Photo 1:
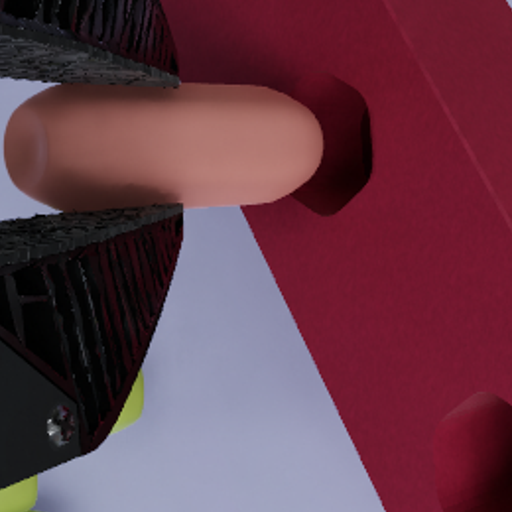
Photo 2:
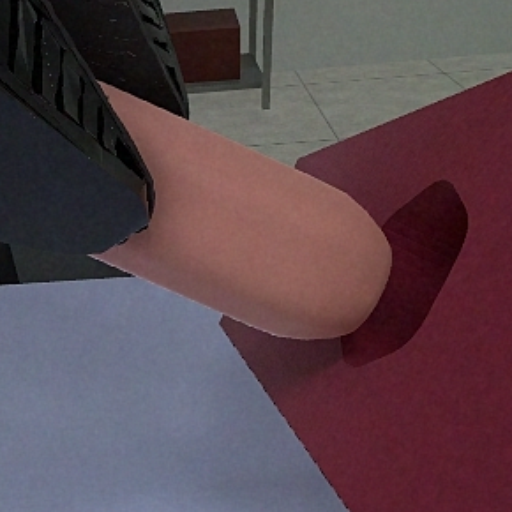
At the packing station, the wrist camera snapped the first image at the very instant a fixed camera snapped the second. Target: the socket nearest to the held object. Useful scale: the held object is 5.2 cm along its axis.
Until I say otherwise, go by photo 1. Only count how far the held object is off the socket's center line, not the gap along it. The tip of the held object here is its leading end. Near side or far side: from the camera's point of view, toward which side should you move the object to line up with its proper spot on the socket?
Near side
